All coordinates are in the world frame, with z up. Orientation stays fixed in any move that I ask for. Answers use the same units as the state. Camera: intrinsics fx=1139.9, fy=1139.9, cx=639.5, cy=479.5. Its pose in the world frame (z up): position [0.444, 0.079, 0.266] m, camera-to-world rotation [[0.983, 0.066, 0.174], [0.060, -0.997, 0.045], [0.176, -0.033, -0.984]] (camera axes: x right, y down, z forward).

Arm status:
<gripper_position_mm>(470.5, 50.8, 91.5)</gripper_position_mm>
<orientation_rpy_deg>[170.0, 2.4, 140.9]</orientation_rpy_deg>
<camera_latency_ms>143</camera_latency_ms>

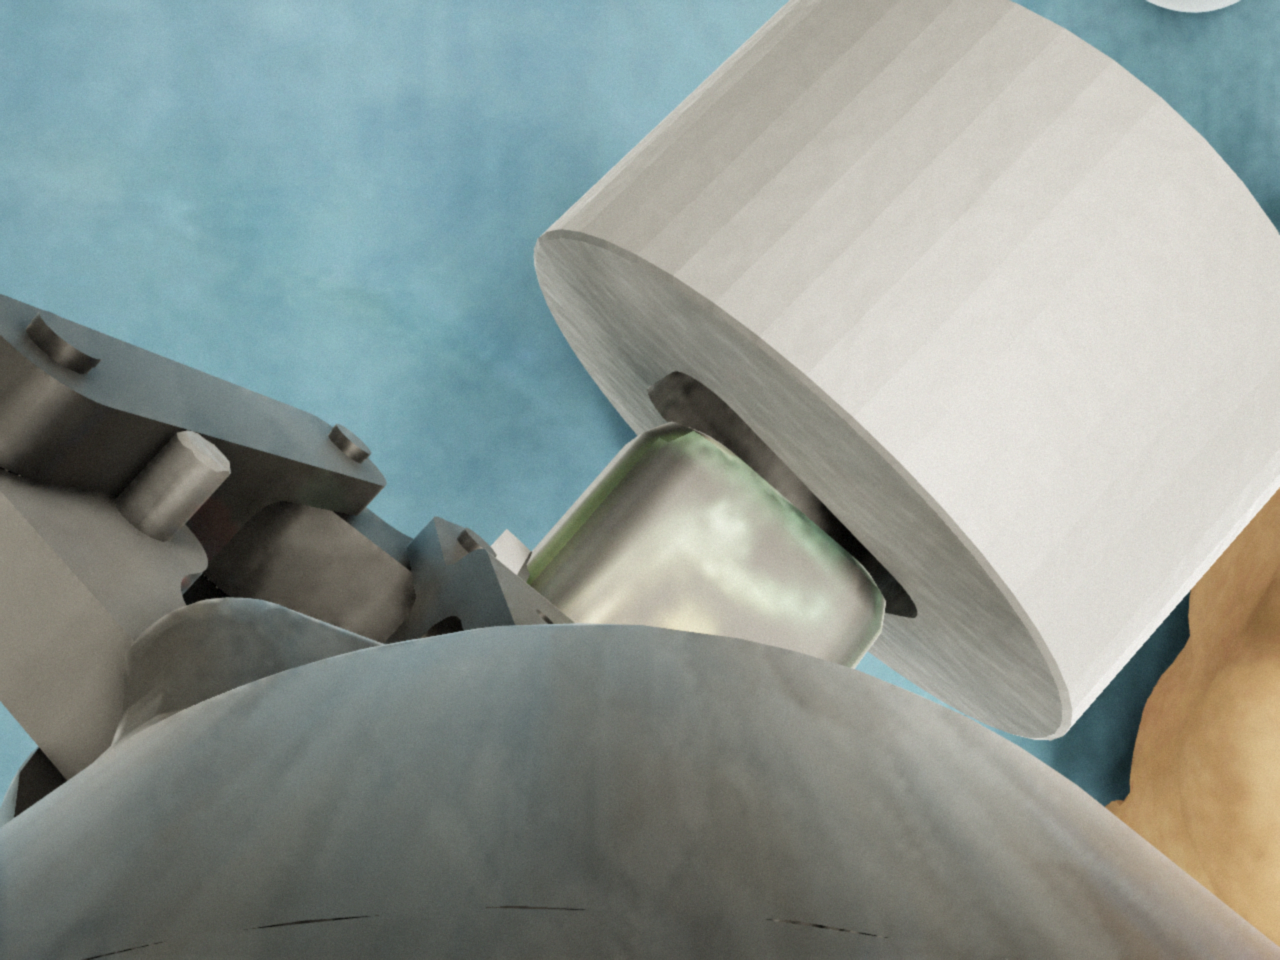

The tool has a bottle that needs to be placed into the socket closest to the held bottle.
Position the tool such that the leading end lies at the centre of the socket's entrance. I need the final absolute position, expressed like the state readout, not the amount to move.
(473.0, 53.1, 87.7)
